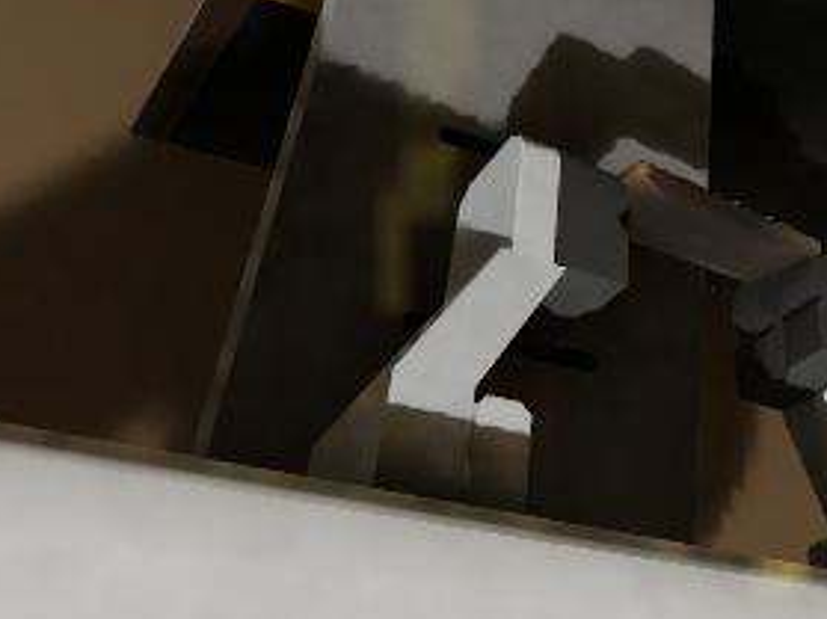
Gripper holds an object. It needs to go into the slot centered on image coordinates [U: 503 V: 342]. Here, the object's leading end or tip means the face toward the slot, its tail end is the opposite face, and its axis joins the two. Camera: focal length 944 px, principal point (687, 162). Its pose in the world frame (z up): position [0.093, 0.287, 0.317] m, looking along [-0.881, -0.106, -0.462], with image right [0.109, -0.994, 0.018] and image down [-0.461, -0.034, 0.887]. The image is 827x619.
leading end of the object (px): (663, 248)
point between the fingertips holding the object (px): (684, 224)
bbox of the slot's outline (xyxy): [400, 309, 596, 373]
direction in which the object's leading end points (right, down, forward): [-0.60, 0.39, 0.69]
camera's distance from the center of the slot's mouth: 15.1 cm
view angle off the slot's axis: 27 deg
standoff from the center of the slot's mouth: 30 mm
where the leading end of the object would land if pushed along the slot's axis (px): (566, 309)
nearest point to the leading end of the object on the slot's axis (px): (596, 283)

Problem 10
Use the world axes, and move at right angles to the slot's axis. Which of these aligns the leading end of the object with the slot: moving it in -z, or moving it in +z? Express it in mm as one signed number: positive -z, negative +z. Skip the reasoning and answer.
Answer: -7

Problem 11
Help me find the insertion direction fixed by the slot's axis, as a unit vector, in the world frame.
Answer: [-0.89, 0.45, 0.00]

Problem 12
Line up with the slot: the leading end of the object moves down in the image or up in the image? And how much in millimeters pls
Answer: 7 mm down

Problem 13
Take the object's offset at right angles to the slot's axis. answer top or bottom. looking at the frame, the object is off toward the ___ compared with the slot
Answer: top

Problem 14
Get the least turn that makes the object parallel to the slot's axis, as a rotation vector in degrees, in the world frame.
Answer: [0, -1, 4]

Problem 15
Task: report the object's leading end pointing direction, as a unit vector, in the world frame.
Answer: [-0.86, 0.51, 0.02]

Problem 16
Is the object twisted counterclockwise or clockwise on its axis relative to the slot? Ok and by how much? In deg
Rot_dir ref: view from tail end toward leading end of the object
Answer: 2 deg clockwise

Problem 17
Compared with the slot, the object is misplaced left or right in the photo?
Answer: Right

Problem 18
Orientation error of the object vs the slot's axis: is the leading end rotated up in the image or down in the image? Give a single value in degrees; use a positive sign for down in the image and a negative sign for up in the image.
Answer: 1

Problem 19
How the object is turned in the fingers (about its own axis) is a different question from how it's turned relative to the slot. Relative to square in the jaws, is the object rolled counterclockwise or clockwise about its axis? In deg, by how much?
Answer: 1 deg clockwise
